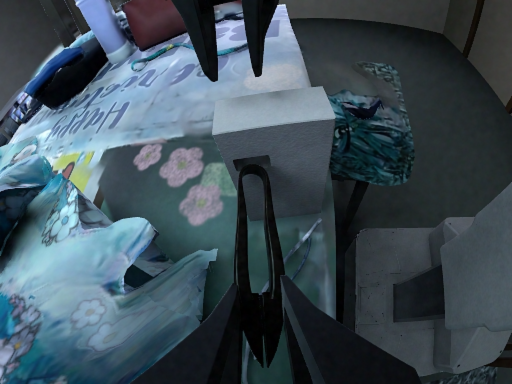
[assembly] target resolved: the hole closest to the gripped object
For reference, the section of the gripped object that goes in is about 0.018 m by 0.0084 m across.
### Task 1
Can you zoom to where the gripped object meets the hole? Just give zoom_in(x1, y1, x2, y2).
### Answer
zoom_in(160, 130, 350, 320)
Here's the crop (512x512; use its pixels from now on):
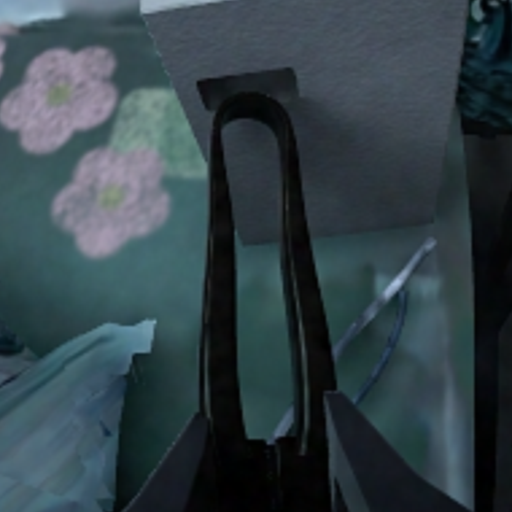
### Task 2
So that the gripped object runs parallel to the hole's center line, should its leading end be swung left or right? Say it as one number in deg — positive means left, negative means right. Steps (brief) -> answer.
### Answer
Leading end at (248, 101)
50 mm back along its center line: (263, 333)
If it were straight, that would be at (260, 330)
The difference has a component of 3.5 px right
At about 5.64 px/mm, that's 3.5 / 5.64 = 0.6 mm
Its rear end leans asin(0.6 / 50) = 1° that way, so its leading end points left
Final answer: -1
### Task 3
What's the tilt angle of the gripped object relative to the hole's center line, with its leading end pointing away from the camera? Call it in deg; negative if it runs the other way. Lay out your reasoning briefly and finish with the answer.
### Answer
Leading end at (248, 101)
50 mm back along its center line: (263, 333)
If it were straight, that would be at (260, 330)
The difference has a component of 3.5 px away from the camera
At about 1.59 px/mm, that's 3.5 / 1.59 = 2.2 mm
Its rear end leans asin(2.2 / 50) = 3° that way, so its leading end points toward the camera
Final answer: -3
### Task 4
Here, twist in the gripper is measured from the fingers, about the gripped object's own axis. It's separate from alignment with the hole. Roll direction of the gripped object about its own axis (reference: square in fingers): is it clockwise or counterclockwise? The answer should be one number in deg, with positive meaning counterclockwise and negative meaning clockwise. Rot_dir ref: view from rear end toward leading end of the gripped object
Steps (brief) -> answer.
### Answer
Across its leading end, its midline runs from (226, 101) to (270, 102)
Square in the fingers, that would run from (226, 103) to (270, 100)
So it's rolled about 11° clockwise
Final answer: -11
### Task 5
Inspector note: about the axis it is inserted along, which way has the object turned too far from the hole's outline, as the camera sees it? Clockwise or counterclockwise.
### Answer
clockwise
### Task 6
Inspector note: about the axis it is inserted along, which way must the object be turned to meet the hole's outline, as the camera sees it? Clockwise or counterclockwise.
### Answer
counterclockwise
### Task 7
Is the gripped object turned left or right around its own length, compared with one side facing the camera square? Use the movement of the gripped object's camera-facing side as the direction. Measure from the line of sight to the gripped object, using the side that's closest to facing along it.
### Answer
right
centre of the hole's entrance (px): (248, 90)
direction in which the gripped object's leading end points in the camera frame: [-0.06, -0.87, 0.48]
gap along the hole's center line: 3.0 mm
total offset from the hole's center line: 0.2 mm
